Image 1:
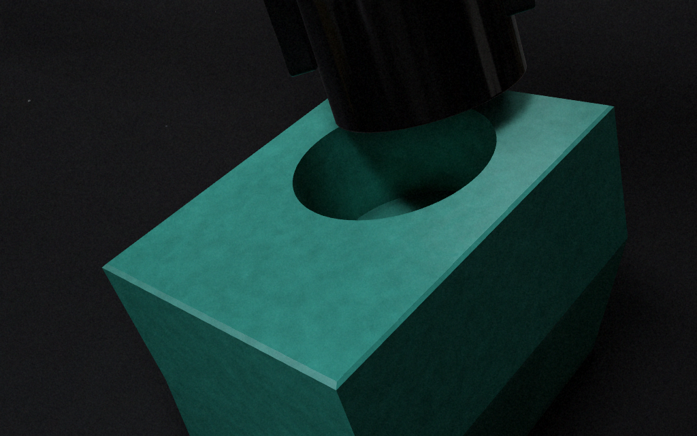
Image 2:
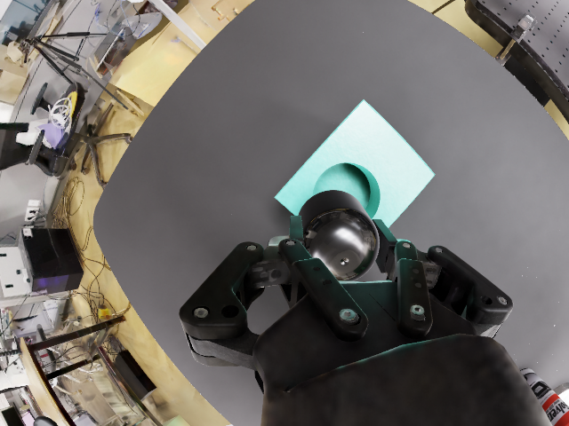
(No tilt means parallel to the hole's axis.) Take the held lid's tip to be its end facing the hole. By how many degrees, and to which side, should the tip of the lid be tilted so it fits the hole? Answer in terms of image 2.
3° to the right

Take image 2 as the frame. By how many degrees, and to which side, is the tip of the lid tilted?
3° to the left

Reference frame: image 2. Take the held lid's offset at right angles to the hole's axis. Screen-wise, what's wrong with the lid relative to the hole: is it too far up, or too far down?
It's too far down on the screen.

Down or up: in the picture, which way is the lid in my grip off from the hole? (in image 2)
down

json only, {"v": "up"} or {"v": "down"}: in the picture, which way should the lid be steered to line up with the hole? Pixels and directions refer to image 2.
{"v": "up"}

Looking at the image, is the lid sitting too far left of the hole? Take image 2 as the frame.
Yes

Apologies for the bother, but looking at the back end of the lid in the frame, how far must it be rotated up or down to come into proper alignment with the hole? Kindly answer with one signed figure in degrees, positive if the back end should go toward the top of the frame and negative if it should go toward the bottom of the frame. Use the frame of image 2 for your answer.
+10°

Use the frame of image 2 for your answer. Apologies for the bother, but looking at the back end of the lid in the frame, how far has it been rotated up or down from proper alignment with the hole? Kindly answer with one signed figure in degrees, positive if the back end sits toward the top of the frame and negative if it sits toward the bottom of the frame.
-10°
